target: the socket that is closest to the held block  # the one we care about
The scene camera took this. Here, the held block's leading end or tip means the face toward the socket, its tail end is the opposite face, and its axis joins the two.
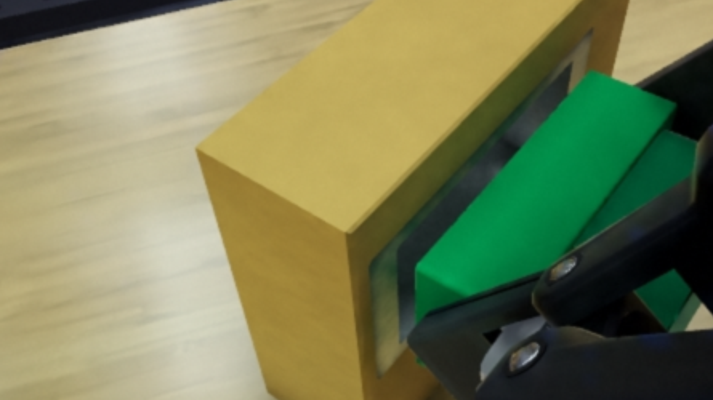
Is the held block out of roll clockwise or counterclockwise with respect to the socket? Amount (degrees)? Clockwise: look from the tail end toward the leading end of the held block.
Clockwise, 0.3°
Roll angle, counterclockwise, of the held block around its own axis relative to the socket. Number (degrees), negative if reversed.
-0.3
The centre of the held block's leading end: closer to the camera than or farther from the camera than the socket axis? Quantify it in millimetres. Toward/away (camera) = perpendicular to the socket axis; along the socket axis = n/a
Closer, 6.0 mm
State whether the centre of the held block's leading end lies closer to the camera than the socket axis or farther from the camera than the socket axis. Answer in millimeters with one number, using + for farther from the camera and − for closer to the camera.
-6.0
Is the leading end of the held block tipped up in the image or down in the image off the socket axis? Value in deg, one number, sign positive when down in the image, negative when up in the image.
0.6
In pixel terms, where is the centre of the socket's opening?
(487, 200)
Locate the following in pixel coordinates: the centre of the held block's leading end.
(505, 213)
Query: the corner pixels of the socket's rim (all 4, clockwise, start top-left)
(573, 59), (554, 165), (399, 345), (396, 249)
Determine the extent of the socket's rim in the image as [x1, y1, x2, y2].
[396, 59, 573, 345]
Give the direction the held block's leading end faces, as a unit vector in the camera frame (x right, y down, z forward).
[-0.79, -0.44, 0.42]
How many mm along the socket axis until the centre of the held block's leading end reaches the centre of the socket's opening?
6.5 mm
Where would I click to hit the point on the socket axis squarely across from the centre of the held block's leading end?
(514, 213)
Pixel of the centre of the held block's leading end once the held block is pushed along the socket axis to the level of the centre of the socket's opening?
(477, 199)
